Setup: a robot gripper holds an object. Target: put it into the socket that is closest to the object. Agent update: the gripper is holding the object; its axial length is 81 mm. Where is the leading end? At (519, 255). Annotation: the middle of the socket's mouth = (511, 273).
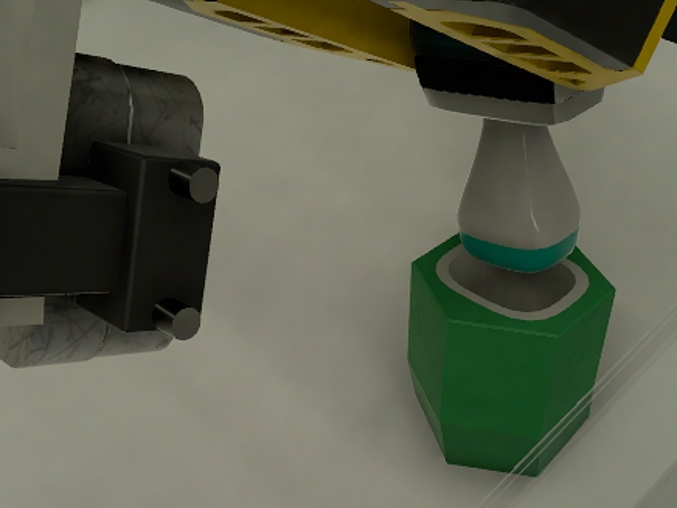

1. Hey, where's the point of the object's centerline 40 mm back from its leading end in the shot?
(512, 96)
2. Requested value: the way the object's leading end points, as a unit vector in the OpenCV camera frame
[0.15, 0.85, 0.50]
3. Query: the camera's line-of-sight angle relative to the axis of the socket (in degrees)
55.2 deg
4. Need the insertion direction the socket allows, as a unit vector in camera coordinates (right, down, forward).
[0.03, 0.80, 0.60]
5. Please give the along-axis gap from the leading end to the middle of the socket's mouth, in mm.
2.2 mm
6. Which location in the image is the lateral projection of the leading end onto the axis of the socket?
(512, 266)
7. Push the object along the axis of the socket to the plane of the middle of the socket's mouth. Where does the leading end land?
(518, 262)
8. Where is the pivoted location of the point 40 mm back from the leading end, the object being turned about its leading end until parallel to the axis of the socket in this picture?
(540, 101)
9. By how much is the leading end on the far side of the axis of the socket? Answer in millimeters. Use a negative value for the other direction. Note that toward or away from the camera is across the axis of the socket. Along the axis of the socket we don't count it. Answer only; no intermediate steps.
5.2
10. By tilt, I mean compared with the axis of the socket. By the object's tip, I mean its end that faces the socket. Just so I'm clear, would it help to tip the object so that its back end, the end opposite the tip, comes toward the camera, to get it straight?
Yes
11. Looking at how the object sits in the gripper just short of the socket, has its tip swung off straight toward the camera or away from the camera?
Its tip has swung 4.8° toward the camera.
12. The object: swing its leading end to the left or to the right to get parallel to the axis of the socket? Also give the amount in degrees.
Left, 8.8 deg
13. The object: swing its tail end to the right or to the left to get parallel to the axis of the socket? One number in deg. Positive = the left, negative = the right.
-8.8
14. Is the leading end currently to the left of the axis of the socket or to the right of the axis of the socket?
Right
